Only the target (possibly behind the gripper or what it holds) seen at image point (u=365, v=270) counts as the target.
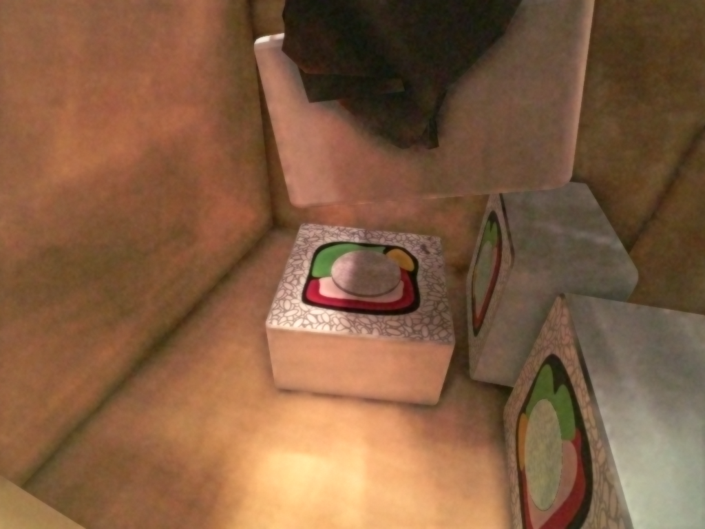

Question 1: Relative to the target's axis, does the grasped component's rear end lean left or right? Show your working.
Leading end at (424, 165)
10 mm back along its center line: (420, 103)
If it were straight, that would be at (434, 105)
The difference has a component of 13.5 px left
At about 6.42 px/mm, that's 13.5 / 6.42 = 2.1 mm
Its rear end leans asin(2.1 / 10) = 12° that way, so its leading end points right
Final answer: left
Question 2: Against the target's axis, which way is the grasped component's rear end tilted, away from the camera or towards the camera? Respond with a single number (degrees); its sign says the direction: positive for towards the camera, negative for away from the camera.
-8
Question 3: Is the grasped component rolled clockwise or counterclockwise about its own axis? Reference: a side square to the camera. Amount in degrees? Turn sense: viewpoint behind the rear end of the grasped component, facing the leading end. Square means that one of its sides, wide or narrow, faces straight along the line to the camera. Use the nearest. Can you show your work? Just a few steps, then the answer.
Across its leading end, its midline runs from (321, 175) to (543, 154)
Square to the camera, that would run from (319, 178) to (541, 151)
So it's rolled about 4° clockwise
Final answer: clockwise, 4°
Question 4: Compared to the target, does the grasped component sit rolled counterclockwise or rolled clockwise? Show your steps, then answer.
Across its leading end, its midline runs from (321, 175) to (543, 154)
Matched to the target, that would run from (319, 179) to (540, 150)
So it's rolled about 6° clockwise
Final answer: clockwise
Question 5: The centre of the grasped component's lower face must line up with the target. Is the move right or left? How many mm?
left, 9.2 mm
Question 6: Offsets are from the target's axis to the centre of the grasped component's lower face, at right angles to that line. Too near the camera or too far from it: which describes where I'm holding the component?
Too near the camera.
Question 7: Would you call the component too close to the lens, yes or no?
Yes
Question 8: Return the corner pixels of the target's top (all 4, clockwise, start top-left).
(300, 220), (440, 231), (457, 340), (263, 323)
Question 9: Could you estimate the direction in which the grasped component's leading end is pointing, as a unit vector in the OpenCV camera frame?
[0.16, 0.86, 0.48]
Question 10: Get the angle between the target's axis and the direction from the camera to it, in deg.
51°
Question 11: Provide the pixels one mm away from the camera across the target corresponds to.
2.8
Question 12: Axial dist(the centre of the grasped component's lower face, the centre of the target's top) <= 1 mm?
no
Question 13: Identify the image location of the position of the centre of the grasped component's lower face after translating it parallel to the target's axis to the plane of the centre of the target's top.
(405, 284)
